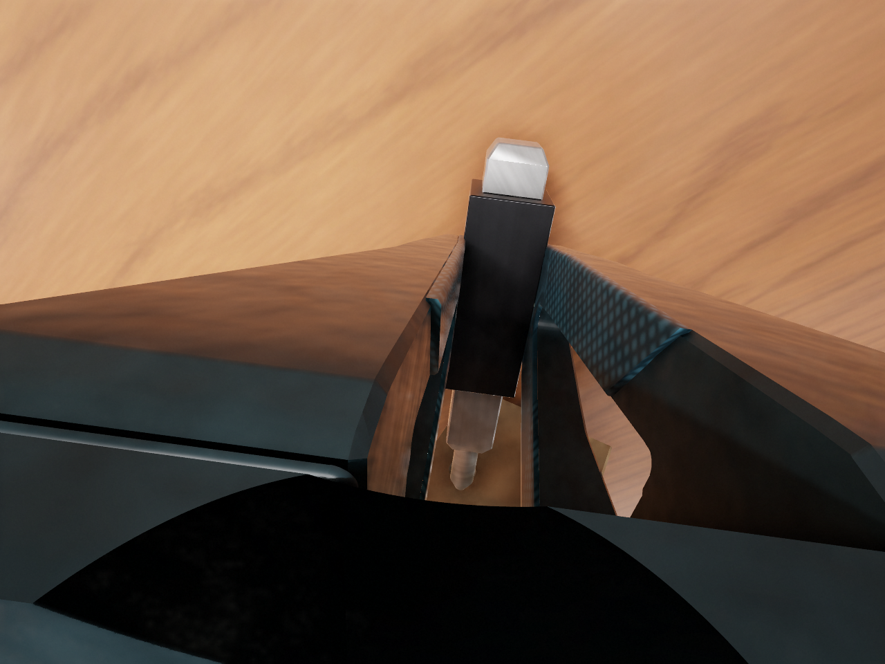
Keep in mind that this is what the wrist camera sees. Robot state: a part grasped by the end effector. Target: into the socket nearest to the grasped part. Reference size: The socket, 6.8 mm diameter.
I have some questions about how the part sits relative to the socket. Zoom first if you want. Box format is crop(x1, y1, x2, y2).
crop(370, 370, 570, 570)
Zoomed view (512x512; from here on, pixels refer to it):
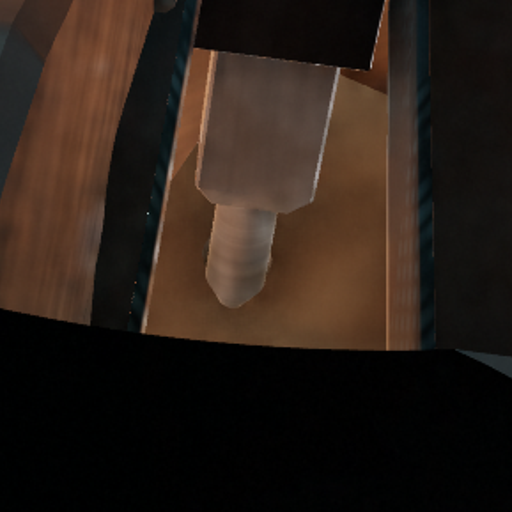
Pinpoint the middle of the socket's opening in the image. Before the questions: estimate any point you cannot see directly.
(237, 256)
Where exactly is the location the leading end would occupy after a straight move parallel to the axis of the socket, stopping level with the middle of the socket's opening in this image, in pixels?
(228, 313)
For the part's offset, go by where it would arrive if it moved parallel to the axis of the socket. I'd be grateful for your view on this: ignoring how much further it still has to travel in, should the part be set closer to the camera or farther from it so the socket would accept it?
farther
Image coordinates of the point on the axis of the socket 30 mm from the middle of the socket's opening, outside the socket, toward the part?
(277, 43)
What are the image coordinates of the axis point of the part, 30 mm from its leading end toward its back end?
(276, 33)
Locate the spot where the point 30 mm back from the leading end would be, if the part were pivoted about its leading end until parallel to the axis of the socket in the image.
(272, 81)
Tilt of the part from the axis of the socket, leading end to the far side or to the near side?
near side
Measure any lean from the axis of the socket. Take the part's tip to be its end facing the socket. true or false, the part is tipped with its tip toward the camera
true
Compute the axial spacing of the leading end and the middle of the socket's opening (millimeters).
2.1 mm
